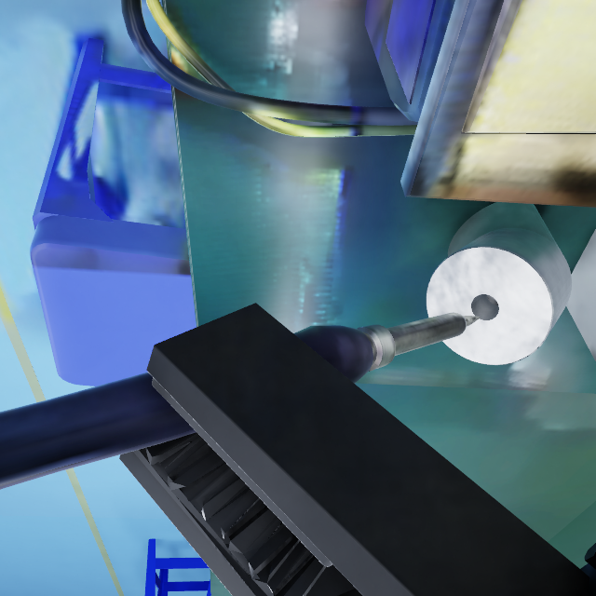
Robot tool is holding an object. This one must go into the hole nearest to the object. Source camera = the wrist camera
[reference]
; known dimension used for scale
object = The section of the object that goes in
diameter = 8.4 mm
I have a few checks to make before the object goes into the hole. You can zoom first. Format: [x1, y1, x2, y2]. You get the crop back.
[430, 280, 530, 380]
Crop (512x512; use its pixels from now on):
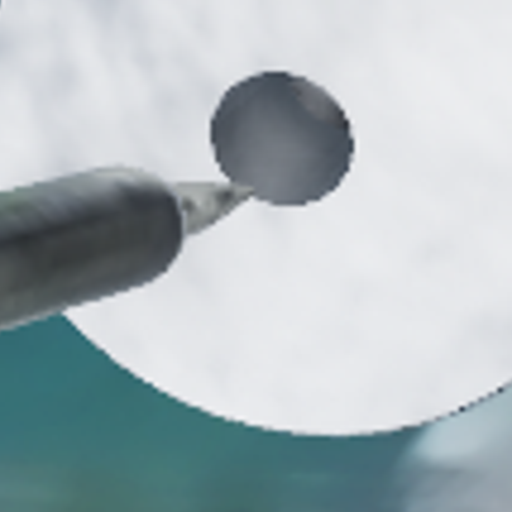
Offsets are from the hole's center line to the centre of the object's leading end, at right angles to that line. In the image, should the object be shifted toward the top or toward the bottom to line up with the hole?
Toward the top
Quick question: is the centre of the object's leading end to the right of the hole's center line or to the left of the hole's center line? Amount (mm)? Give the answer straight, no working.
left, 1 mm
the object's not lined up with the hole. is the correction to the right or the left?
to the right
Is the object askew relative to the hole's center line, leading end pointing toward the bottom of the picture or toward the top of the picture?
down
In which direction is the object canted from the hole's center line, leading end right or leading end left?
right
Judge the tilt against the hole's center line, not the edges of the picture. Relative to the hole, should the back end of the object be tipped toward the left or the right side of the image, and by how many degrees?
Toward the right side, 12 degrees
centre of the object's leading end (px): (248, 191)
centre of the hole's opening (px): (280, 139)
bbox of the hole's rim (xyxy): [210, 71, 353, 206]
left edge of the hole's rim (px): (209, 125)
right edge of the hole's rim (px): (354, 154)
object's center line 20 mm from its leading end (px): (99, 232)
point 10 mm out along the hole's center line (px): (237, 182)
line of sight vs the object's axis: 29°
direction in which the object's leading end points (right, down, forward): [0.73, -0.11, 0.68]
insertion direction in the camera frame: [0.58, -0.28, 0.77]
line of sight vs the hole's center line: 24°
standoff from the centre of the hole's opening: 1 mm
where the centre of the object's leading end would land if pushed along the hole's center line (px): (254, 185)
